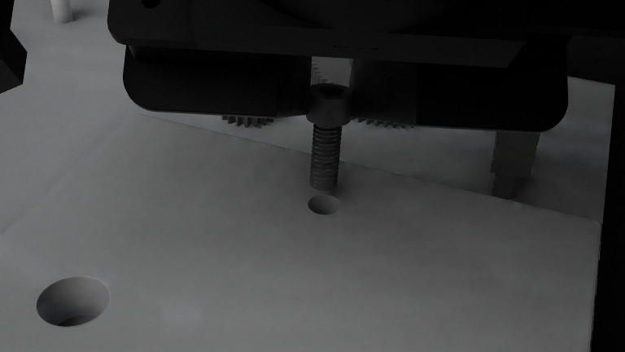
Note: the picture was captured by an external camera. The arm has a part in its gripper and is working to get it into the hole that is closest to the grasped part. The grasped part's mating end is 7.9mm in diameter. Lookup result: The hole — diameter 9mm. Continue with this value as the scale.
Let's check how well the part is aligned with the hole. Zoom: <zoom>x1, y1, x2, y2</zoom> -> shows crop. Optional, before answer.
<zoom>260, 90, 420, 250</zoom>
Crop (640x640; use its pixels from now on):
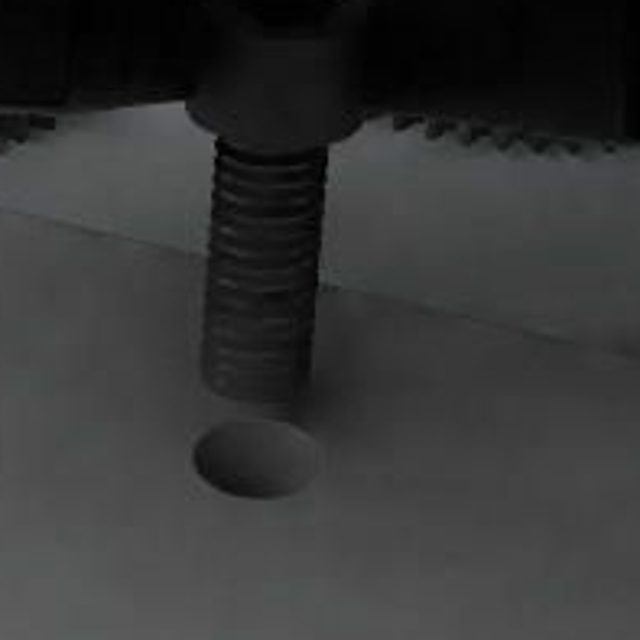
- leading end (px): (253, 377)
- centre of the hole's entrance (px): (258, 457)
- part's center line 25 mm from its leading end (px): (279, 49)
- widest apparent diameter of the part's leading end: 112 px
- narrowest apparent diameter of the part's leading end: 52 px
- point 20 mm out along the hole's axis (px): (272, 222)
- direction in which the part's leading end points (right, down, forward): [-0.06, 0.89, 0.46]

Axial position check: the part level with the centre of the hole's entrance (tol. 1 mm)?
no
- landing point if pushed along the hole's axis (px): (250, 427)

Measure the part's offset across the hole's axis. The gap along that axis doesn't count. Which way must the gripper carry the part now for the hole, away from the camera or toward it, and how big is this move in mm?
Toward the camera, 3.4 mm.

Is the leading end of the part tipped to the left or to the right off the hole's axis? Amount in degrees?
left, 1°

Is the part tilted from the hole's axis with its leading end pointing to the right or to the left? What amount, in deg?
left, 1°

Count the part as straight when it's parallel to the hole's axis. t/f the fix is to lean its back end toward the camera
true

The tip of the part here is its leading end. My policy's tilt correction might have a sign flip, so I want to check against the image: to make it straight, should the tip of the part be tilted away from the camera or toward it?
The tip should be tilted away from the camera.
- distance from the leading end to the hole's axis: 3.5 mm
